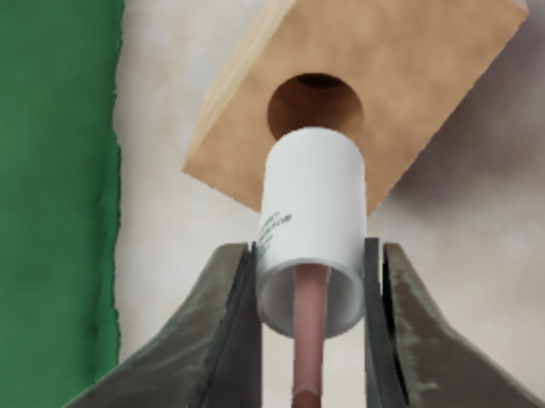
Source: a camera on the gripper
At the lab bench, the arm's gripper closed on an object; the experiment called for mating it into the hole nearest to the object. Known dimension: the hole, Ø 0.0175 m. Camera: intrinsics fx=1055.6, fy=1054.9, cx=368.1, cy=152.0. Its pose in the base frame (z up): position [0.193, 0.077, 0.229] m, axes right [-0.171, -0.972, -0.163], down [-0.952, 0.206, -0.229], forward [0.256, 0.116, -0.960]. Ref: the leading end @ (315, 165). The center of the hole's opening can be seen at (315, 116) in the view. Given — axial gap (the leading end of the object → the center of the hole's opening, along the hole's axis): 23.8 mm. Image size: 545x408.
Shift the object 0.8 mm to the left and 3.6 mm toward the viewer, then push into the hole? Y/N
No. That move goes the wrong way. Swing the object's back end 6 degrees toward the viewer, pivoting on its leading end. Move the object 0.8 mm to the left and 3.6 mm away from the viewer. Then guide it straight in.
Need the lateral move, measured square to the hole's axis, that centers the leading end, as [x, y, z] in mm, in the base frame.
[-2.3, 2.0, -2.1]
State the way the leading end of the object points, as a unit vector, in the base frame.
[0.76, 0.00, -0.65]
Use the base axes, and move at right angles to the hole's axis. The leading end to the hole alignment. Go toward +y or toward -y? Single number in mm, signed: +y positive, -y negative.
+2.0
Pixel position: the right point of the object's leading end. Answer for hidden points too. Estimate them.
(364, 169)
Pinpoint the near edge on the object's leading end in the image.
(319, 124)
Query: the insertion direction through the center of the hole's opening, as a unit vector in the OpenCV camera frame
[0.00, -0.49, 0.87]
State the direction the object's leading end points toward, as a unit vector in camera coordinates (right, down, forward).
[-0.02, -0.57, 0.82]
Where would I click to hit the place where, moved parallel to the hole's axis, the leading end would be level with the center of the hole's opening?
(321, 99)
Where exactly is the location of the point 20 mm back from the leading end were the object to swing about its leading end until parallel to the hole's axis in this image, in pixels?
(309, 235)
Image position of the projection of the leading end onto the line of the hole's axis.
(308, 184)
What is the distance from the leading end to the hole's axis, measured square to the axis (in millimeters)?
3.7
